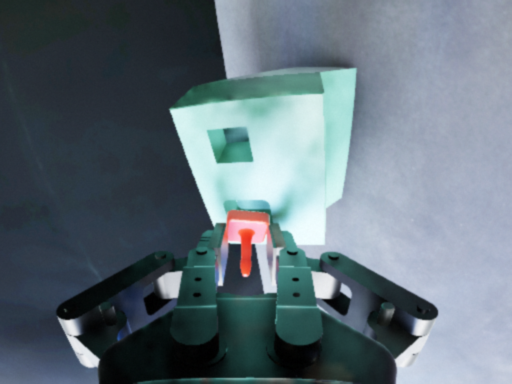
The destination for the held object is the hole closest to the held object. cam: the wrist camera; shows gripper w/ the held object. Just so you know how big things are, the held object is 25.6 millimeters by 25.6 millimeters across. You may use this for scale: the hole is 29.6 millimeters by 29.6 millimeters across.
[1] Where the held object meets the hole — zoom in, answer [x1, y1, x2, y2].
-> [200, 180, 310, 290]
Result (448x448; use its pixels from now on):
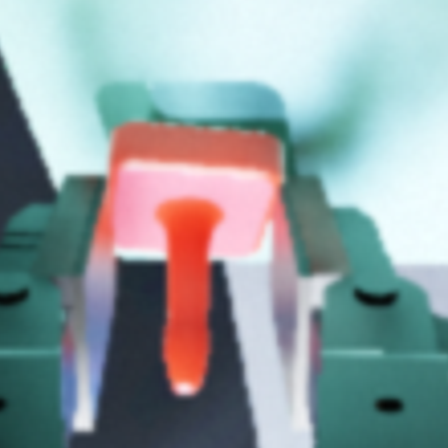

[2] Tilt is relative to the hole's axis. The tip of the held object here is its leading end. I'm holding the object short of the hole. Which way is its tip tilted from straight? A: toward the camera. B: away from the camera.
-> A

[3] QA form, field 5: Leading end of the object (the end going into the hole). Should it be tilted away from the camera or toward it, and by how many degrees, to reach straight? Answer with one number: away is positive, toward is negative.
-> 5°

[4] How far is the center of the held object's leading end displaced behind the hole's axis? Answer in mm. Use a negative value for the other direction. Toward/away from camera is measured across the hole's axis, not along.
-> 0.3

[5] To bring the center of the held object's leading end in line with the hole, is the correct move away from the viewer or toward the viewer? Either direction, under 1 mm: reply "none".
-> none

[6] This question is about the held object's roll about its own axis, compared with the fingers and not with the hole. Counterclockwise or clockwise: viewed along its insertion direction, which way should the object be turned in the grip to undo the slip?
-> It should be turned counterclockwise in the grip.

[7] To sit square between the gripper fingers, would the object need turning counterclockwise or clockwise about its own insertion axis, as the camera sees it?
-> Counterclockwise

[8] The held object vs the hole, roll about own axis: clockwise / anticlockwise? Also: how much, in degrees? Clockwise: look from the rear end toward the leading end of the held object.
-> clockwise, 19 deg

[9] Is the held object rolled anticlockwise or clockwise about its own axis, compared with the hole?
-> clockwise

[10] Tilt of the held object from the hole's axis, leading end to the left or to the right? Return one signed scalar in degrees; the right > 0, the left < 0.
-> -11

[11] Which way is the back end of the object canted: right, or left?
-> It's canted right.

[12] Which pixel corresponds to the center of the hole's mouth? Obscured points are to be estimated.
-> (199, 150)

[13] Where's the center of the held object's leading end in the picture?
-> (189, 171)

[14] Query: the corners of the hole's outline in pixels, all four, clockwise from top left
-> (87, 82), (280, 80), (304, 213), (131, 209)

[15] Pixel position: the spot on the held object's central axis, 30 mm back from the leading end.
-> (186, 349)

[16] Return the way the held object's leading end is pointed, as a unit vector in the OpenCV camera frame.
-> [0.00, -0.75, 0.66]

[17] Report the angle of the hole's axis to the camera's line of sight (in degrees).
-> 49 deg

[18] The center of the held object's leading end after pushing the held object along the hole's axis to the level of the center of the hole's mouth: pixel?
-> (195, 151)
